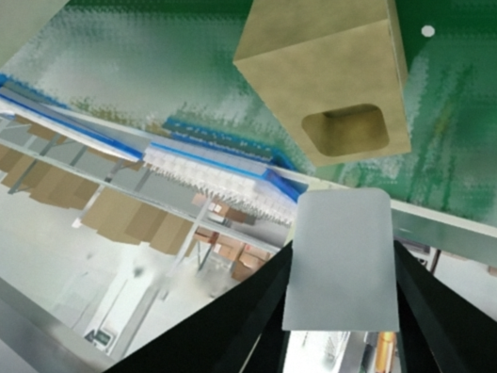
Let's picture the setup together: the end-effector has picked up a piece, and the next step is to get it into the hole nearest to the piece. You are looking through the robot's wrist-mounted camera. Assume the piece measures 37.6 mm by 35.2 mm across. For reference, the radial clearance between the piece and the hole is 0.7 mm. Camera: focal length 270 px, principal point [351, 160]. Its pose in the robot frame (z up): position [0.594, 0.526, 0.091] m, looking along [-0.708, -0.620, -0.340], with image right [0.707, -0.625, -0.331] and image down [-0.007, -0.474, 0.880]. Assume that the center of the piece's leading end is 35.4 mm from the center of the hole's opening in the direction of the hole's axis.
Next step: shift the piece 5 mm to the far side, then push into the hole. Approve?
No. That move goes the wrong way. Turn the piece 9° counterclockwise, as seen from its rear end. Move the piece 5 mm to the near side. Then push it straight in.
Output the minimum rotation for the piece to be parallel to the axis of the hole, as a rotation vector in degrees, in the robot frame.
[0, 1, 0]
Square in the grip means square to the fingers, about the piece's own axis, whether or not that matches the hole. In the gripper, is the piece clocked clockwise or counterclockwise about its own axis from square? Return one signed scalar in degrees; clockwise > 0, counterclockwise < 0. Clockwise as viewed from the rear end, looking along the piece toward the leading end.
-8
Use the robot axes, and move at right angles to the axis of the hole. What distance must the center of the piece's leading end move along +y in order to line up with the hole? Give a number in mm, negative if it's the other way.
4
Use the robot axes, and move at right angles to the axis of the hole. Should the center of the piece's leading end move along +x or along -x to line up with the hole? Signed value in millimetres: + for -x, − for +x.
-3
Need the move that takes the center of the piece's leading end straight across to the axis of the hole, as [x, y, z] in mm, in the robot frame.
[3.2, 3.7, -1.0]
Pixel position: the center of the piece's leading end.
[346, 204]
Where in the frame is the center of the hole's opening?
[347, 133]
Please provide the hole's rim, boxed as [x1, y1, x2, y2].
[301, 104, 389, 156]
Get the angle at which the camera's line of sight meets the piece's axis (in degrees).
68
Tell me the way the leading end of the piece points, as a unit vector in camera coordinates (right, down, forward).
[0.01, -0.85, 0.52]
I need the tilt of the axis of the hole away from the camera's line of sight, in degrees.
52
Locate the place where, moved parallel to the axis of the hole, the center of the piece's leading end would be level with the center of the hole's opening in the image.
[346, 139]
